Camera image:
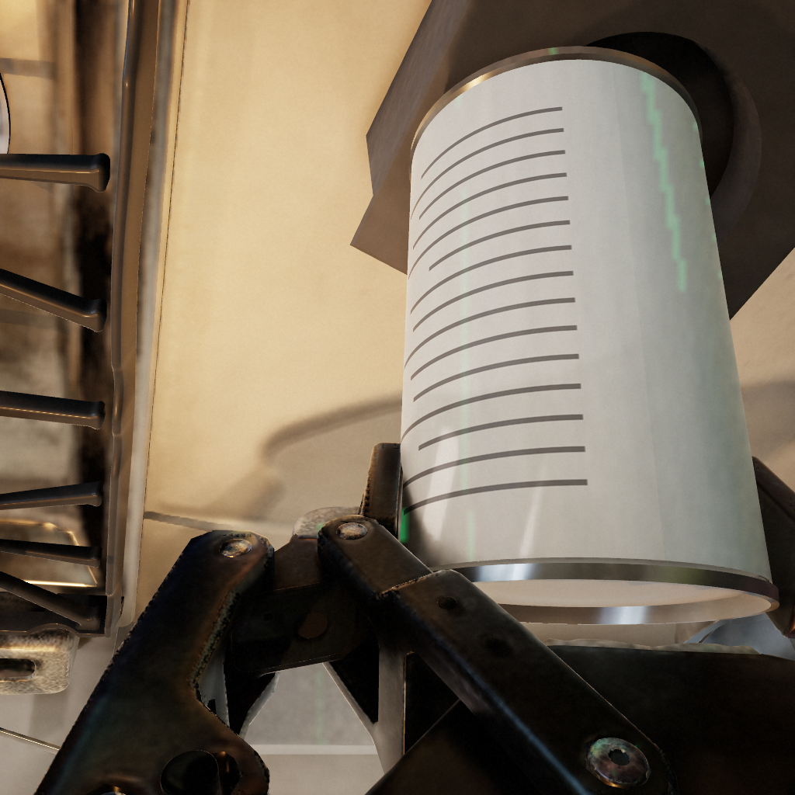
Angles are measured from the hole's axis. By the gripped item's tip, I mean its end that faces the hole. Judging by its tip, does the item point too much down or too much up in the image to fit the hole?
up

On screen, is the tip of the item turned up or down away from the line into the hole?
up

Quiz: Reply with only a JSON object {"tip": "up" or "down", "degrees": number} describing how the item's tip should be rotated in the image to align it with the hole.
{"tip": "down", "degrees": 34.7}

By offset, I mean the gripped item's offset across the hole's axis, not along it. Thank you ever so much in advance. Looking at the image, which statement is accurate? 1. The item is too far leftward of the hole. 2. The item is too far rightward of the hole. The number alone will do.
1

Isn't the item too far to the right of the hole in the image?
No

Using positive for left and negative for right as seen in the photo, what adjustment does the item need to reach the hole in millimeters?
-23.3 mm

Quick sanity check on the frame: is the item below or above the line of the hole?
Above

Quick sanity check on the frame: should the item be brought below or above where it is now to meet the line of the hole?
Below
